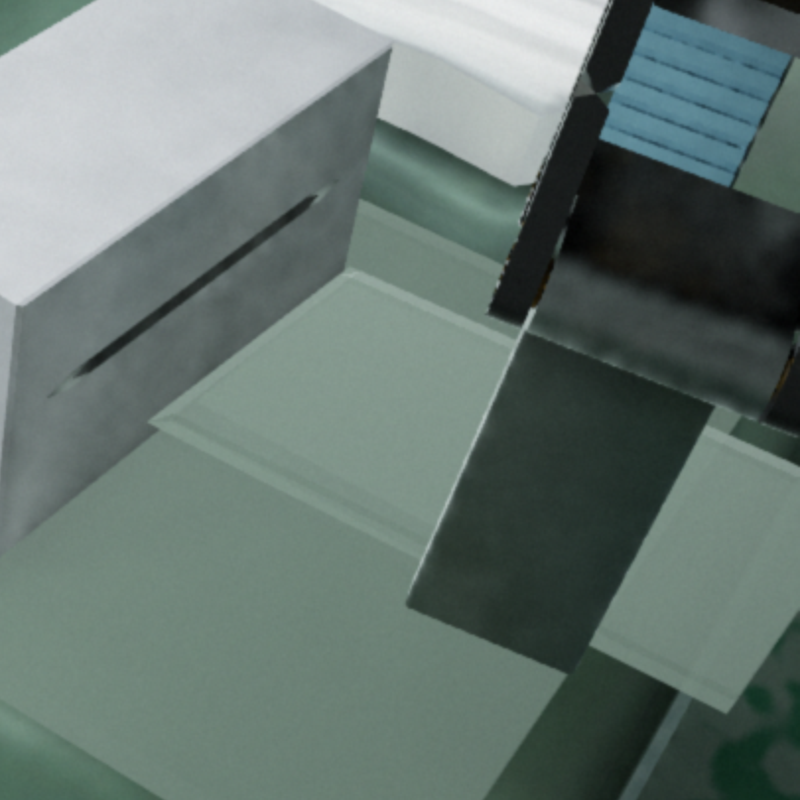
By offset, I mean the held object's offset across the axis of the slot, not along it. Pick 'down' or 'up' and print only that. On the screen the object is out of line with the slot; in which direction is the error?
down

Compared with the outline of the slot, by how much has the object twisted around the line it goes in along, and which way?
Clockwise, 8.4°.

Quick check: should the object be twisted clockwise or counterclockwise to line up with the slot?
counterclockwise

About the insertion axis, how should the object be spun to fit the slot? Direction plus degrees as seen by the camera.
CCW 8.4°

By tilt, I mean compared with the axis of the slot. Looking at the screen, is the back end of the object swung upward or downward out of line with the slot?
upward
